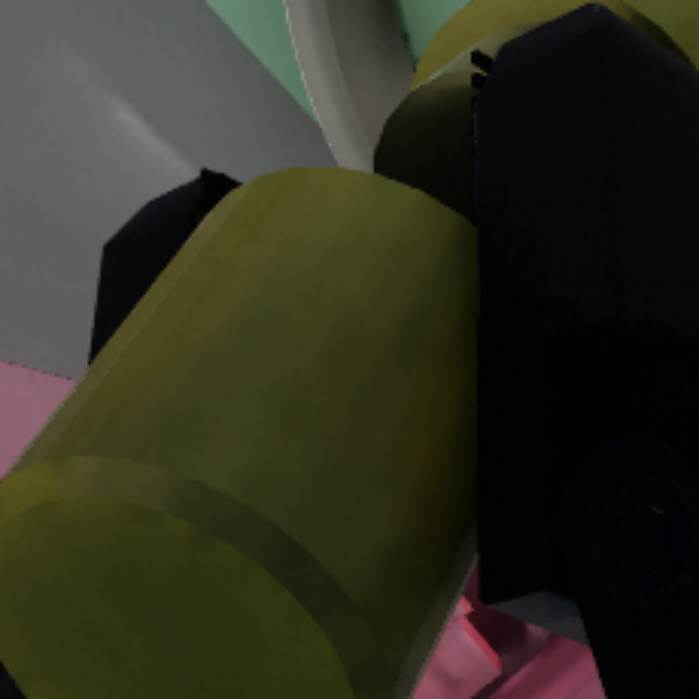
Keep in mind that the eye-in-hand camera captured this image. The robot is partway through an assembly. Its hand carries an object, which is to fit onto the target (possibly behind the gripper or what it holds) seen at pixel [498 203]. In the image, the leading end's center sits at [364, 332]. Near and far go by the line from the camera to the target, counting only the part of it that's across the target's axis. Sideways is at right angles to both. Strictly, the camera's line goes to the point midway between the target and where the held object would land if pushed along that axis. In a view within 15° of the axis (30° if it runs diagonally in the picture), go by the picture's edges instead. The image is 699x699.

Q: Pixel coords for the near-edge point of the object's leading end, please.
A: [479, 229]

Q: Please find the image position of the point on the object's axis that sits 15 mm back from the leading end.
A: [247, 522]

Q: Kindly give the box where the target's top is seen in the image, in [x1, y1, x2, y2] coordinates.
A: [371, 68, 634, 331]

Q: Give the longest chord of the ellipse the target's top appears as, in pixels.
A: 285

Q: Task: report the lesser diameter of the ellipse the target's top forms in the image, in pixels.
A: 239

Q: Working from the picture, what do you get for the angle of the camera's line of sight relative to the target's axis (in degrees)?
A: 32

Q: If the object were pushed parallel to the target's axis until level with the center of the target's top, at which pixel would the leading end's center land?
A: [464, 237]

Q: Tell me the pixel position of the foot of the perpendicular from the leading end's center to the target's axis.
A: [400, 295]

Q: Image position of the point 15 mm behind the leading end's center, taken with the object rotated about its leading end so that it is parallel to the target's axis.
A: [223, 466]

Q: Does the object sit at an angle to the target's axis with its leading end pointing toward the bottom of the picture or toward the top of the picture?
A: up

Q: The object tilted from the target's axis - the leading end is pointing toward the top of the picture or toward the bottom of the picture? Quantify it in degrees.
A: 10 deg up

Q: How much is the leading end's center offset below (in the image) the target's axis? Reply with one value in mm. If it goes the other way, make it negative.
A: +0.1

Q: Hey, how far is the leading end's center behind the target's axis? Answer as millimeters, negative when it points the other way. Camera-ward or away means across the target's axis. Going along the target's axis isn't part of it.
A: +3.3

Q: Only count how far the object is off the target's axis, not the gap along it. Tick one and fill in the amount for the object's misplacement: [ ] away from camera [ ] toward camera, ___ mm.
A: Away from camera, 3.3 mm
